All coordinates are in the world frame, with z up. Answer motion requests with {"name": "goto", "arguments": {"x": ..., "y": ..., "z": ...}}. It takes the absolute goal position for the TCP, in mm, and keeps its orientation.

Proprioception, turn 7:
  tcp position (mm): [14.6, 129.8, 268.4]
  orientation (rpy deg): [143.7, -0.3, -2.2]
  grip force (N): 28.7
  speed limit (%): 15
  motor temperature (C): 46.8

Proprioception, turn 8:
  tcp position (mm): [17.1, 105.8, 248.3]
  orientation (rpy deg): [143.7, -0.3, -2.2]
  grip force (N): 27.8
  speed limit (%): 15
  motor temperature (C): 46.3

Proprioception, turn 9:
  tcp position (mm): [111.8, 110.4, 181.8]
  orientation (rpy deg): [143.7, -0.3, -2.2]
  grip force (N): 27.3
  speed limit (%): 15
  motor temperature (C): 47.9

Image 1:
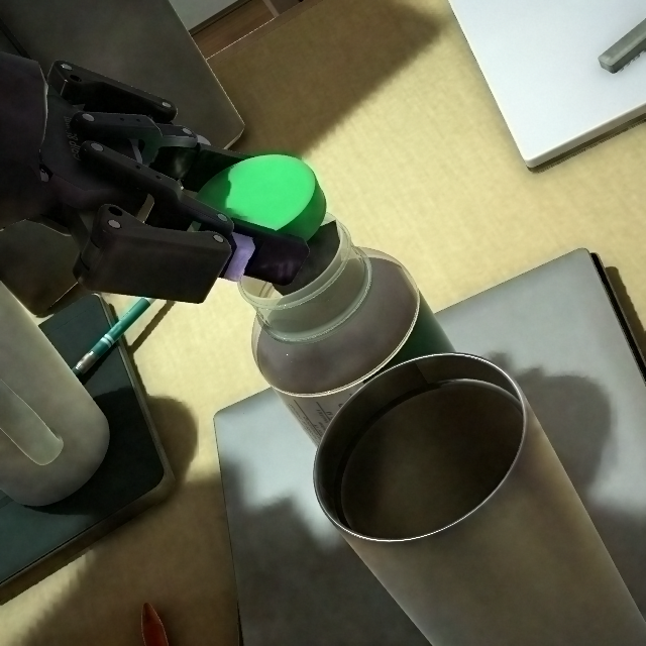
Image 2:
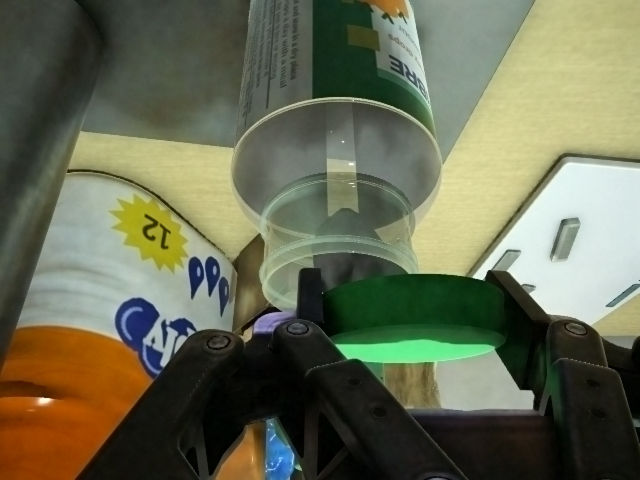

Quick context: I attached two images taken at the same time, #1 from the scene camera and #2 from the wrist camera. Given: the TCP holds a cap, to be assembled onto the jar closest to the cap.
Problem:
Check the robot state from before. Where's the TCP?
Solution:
[111.8, 110.4, 181.8]
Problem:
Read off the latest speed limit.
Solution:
15%
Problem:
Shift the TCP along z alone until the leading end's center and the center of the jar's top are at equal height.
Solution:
{"name": "goto", "arguments": {"x": 111.8, "y": 110.4, "z": 175.1}}
